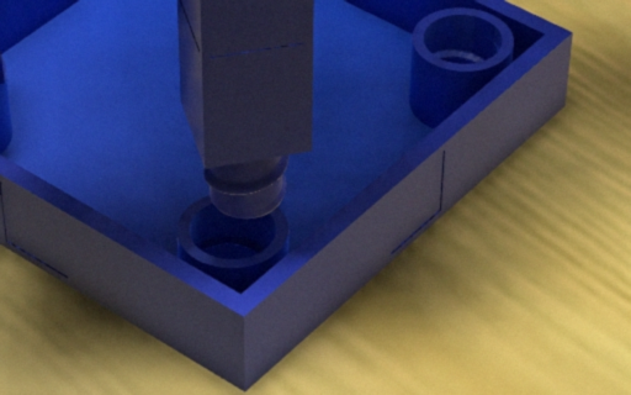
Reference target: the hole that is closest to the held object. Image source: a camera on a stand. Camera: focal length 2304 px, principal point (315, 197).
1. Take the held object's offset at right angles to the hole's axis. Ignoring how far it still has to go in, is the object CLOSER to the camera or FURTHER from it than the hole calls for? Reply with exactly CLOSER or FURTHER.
CLOSER
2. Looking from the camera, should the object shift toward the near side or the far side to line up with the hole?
Far side
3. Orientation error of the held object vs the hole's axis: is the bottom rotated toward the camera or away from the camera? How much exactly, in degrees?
Toward, 1°
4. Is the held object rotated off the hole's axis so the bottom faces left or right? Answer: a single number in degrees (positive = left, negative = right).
0
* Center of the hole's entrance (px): (232, 229)
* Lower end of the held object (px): (246, 196)
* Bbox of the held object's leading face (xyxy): [210, 172, 283, 220]
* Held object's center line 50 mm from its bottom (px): (245, 52)
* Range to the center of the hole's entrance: 65.1 cm
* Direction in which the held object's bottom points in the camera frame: [-0.01, 0.75, 0.66]
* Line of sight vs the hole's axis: 47°
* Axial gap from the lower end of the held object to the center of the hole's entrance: 14 mm
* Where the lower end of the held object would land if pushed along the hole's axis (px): (247, 233)
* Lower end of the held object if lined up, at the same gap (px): (231, 191)
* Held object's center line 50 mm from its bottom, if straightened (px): (244, 55)
